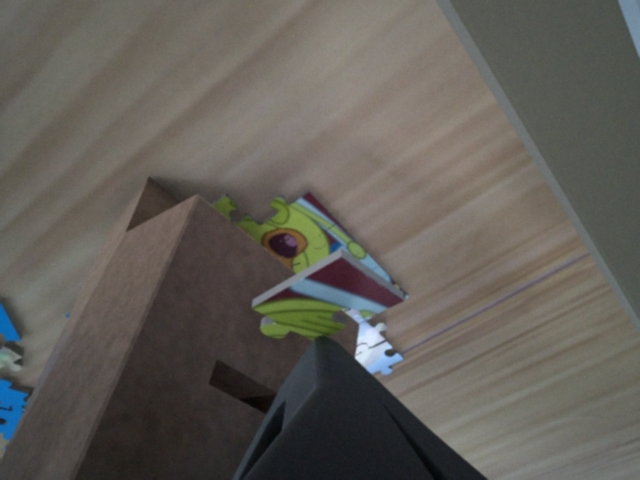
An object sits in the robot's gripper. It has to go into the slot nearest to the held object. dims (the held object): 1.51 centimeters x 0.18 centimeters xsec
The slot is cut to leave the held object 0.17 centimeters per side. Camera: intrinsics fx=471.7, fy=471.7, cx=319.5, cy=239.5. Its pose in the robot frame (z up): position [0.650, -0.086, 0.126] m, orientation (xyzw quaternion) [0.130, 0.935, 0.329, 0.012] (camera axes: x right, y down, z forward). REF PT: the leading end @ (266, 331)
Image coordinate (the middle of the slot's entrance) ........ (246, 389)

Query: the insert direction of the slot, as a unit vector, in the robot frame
[0.87, 0.37, -0.33]
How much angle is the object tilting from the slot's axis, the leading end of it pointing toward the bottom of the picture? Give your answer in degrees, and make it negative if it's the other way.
+10
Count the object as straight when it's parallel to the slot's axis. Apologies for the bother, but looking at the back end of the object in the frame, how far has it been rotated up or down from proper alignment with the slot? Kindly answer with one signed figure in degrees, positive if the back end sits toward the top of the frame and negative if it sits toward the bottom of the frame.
+10°
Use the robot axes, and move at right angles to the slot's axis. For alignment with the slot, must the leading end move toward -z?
No
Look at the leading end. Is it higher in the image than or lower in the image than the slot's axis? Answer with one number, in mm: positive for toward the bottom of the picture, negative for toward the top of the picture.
-10.1
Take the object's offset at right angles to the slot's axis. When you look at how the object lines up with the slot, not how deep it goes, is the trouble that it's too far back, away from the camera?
No
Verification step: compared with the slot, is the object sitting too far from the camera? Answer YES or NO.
NO
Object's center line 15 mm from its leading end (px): (326, 300)
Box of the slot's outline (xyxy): [208, 358, 279, 417]
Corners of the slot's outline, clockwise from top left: (216, 358), (279, 394), (273, 417), (208, 384)
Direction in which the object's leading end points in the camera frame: [-0.72, 0.44, 0.54]
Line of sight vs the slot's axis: 42 deg
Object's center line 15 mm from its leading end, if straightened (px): (330, 316)
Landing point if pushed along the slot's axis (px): (215, 342)
